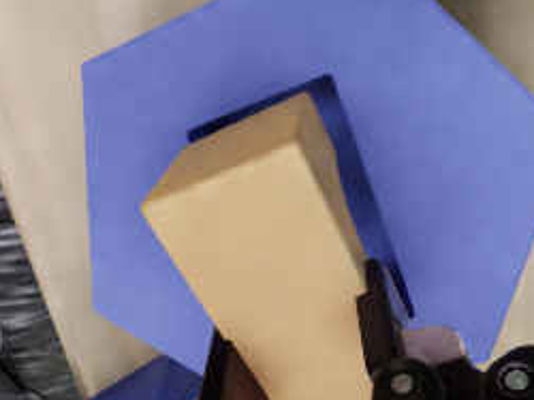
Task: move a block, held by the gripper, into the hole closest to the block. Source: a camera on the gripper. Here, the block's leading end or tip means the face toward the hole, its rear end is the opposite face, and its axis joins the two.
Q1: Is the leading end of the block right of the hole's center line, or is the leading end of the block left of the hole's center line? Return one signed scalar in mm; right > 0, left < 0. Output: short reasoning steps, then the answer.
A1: Leading end at (303, 237), hole at (310, 231)
Gap along the axis ≈ 6.1 mm
Pushed straight in, it lands at (304, 229)
Its miss has a component of 6.4 px left
Scale that way ≈ 3.3 px/mm
Offset = 6.4 / 3.3 = 1.9 mm
=> -1.9

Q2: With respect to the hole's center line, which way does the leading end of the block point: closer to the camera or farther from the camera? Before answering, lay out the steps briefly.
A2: If it were straight, the block would be seen about 24° from end-on
It's seen about 28° from end-on
Its rear end leans 28 - 24 = 4° farther from the camera, so its leading end points closer to the camera
=> Closer

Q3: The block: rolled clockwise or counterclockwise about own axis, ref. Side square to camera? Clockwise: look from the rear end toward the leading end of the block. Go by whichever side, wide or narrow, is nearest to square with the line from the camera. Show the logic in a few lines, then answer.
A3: Across its leading end, its midline runs from (247, 259) to (364, 214)
Square to the camera, that would run from (240, 228) to (368, 247)
So it's rolled about 33° counterclockwise
=> Counterclockwise

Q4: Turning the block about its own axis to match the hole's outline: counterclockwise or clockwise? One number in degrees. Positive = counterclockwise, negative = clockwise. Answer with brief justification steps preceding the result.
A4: Across its leading end, its midline runs from (247, 259) to (364, 214)
Matched to the hole, that would run from (245, 256) to (365, 217)
So it's rolled about 3° counterclockwise
=> -3

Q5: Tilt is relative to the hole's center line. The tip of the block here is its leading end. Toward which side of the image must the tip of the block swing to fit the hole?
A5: Left
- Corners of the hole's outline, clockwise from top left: (184, 132), (330, 70), (417, 317), (295, 355)
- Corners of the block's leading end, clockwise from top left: (181, 147), (307, 86), (410, 316), (301, 351)
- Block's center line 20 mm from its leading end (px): (298, 272)
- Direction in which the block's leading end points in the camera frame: [0.09, -0.54, 0.84]
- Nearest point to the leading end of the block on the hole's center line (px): (310, 240)
